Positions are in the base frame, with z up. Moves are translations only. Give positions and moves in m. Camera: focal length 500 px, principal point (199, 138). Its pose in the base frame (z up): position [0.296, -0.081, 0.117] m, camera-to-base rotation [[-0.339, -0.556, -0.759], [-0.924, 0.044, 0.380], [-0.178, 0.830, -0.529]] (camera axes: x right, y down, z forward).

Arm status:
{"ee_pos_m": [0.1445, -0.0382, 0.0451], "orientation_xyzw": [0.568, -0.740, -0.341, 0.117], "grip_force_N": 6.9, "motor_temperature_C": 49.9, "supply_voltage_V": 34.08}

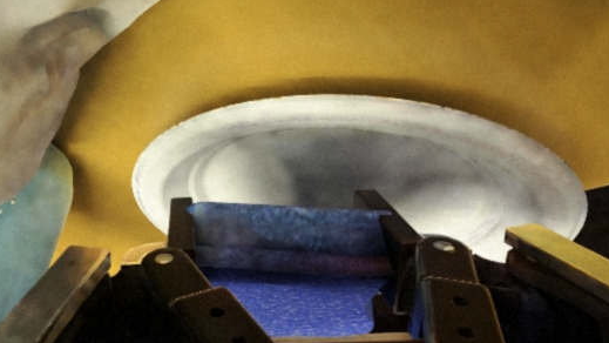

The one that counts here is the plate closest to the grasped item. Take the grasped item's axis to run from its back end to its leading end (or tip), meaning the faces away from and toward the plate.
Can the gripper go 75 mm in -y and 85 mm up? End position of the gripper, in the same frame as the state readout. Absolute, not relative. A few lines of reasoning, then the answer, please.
Now at [0.1445, -0.0382, 0.0451]
Move by [0.0000, -0.0750, 0.0850]
x: 0.1445 + 0.0000 = 0.1445
y: -0.0382 - 0.0750 = -0.1132
z: 0.0451 + 0.0850 = 0.1301
=> [0.1445, -0.1132, 0.1301]
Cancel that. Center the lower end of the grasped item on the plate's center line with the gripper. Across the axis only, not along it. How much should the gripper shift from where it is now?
[-0.0185, -0.0155, 0.0000]
